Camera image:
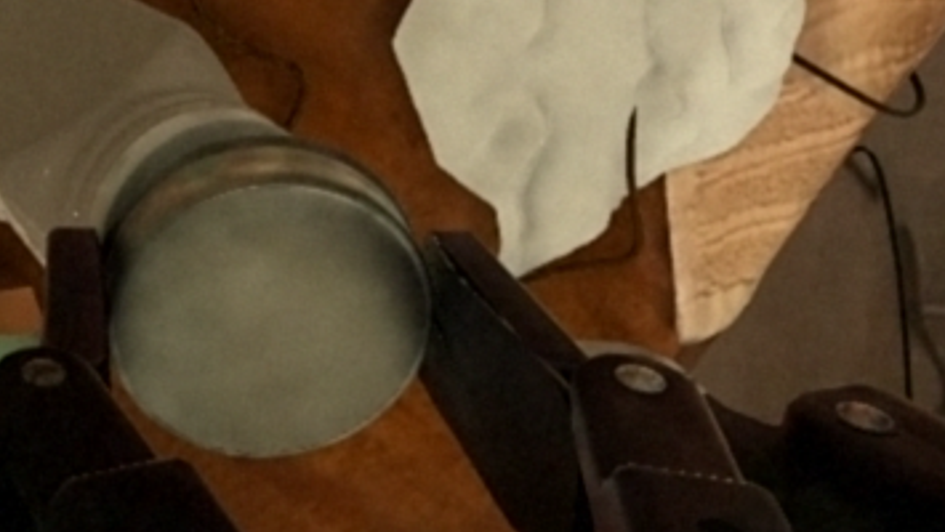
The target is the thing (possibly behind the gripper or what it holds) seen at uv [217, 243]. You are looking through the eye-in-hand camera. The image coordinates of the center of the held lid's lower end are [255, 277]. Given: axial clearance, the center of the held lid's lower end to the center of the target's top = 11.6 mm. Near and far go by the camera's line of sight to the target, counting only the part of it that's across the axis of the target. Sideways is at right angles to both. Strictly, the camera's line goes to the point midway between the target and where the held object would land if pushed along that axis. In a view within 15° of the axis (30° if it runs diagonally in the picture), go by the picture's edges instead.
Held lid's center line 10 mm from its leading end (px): [268, 320]
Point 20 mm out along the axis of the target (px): [290, 304]
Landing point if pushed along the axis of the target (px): [215, 244]
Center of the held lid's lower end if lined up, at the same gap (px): [258, 277]
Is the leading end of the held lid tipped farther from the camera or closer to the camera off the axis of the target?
Farther
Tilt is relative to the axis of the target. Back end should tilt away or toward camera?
away
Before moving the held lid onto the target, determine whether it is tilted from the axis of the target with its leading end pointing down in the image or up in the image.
Up
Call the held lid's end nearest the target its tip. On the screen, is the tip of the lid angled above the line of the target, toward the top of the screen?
Yes
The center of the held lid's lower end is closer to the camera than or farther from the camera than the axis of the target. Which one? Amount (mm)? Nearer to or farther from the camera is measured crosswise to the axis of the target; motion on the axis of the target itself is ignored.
Closer, 0.3 mm
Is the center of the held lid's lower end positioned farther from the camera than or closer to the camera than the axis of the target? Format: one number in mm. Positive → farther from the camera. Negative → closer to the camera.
-0.3
